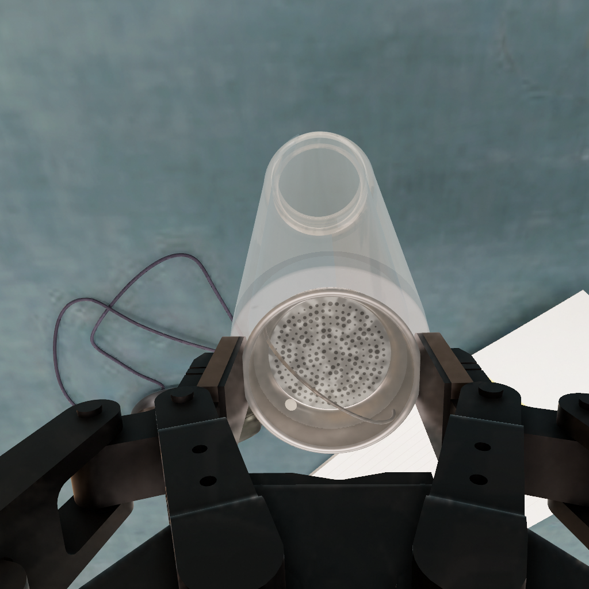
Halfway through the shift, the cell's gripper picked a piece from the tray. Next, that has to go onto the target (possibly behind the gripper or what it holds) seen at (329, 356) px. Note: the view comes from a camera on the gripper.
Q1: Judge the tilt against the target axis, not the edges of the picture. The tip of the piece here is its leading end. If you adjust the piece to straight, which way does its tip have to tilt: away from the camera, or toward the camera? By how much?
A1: Toward the camera, 13 degrees
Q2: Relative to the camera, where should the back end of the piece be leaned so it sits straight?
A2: Away from the camera
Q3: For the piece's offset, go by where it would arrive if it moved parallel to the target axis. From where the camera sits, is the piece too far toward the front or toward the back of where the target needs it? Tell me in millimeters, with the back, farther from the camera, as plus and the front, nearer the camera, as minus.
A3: -5.8 mm
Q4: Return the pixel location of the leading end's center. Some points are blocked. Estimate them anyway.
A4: (329, 354)
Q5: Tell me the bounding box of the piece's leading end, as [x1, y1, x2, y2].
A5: [261, 289, 397, 414]
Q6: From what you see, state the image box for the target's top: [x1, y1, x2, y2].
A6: [229, 266, 431, 430]
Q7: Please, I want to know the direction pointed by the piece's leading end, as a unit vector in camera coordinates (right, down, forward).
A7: [0.04, -0.30, 0.95]
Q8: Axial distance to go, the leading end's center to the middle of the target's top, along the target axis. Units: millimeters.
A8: 6.7 mm
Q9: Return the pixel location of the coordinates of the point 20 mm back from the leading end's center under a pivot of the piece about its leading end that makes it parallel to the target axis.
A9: (332, 397)
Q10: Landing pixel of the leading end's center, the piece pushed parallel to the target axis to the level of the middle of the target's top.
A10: (328, 341)
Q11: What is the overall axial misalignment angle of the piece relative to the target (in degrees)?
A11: 13
